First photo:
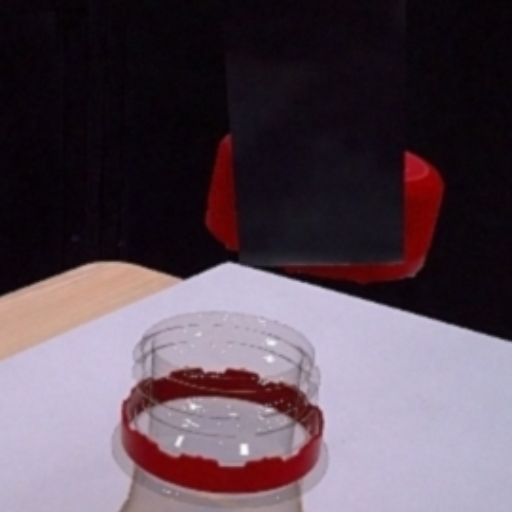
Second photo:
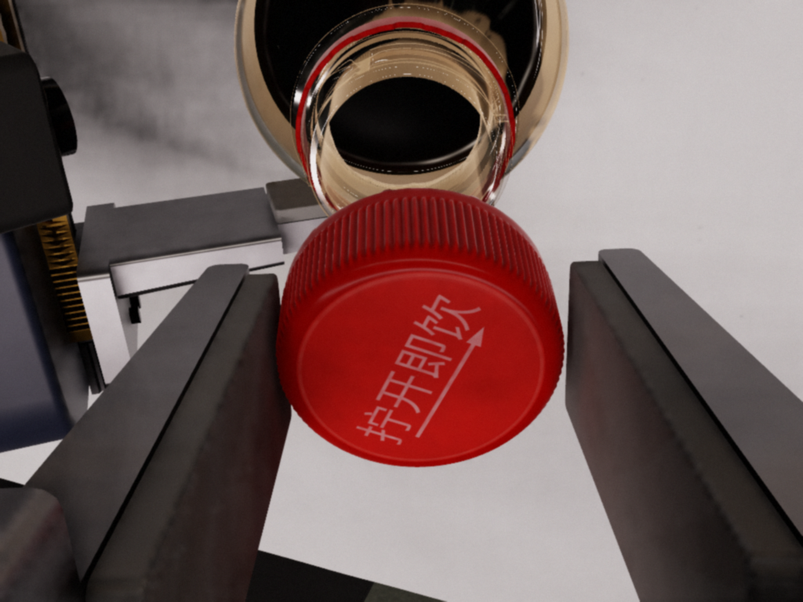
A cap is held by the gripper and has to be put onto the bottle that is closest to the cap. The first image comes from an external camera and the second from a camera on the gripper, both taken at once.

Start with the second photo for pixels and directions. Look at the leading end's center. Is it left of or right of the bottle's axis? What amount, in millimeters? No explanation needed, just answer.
right, 0.4 mm
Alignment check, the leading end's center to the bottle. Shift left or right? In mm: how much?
left, 0.4 mm
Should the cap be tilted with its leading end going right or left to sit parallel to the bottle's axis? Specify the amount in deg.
0°
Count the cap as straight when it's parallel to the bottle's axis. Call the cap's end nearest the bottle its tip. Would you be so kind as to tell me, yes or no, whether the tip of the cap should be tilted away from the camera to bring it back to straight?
Yes
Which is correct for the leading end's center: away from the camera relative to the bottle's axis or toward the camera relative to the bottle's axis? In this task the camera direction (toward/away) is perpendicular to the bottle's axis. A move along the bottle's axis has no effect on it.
away
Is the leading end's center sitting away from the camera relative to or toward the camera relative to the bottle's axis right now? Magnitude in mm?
away, 10.4 mm
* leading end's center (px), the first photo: (313, 240)
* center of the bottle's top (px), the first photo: (228, 344)
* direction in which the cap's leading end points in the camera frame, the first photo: [-0.14, 0.89, 0.43]
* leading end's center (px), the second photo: (417, 302)
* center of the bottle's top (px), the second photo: (406, 165)
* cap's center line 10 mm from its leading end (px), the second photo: (420, 359)
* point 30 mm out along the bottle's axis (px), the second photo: (411, 277)
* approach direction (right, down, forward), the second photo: [-0.01, -0.49, 0.87]
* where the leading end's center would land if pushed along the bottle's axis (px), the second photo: (413, 240)
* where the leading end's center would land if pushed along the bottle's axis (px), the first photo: (300, 351)
